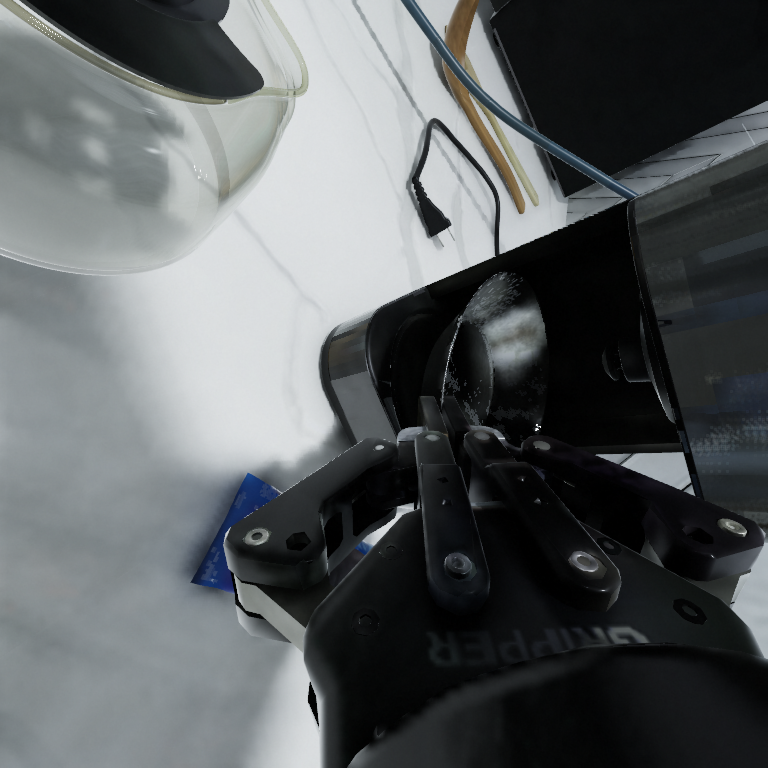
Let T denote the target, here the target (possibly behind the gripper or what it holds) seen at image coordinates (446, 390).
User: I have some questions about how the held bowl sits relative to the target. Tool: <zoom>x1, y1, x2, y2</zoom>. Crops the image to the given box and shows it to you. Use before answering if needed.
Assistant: <zoom>210, 250, 620, 660</zoom>
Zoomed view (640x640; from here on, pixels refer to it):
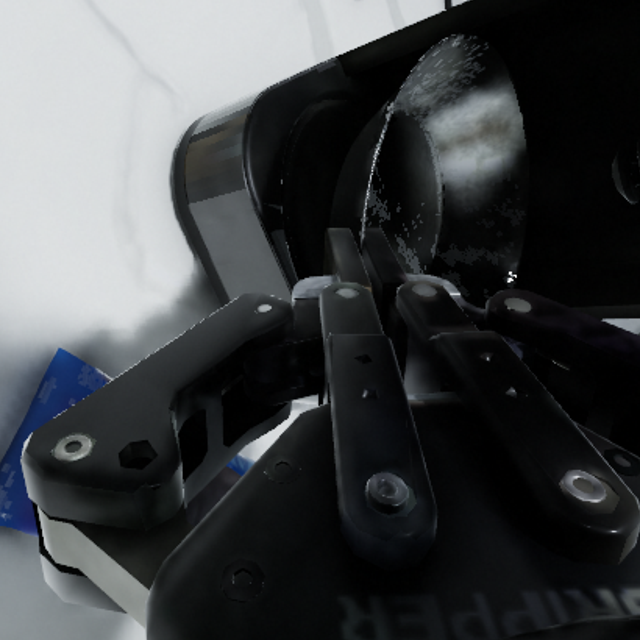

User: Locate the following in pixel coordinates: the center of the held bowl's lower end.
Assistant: (392, 219)

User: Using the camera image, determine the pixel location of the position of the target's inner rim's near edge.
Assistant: (284, 234)

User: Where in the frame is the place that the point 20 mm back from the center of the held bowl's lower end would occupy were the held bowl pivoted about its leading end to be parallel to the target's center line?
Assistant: (439, 211)

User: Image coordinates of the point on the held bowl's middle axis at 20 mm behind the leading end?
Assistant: (439, 225)

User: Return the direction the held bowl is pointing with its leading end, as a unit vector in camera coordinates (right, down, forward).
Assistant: [-0.73, -0.10, 0.68]

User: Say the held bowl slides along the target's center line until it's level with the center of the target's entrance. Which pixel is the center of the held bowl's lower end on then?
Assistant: (344, 228)

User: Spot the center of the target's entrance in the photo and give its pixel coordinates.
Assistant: (369, 219)

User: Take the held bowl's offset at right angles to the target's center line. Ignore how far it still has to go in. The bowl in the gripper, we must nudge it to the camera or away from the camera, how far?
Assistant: Away from the camera, 20 mm.

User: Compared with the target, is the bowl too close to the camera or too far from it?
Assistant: Too close

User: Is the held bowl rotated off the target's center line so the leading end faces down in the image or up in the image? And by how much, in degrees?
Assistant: 15° up

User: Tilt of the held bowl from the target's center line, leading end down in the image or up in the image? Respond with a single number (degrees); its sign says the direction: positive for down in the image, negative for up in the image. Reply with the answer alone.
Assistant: -15

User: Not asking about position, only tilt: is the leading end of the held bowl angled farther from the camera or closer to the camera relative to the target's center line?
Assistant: Farther

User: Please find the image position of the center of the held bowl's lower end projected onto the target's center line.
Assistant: (416, 210)

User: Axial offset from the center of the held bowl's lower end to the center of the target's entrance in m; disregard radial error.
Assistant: 0.023 m
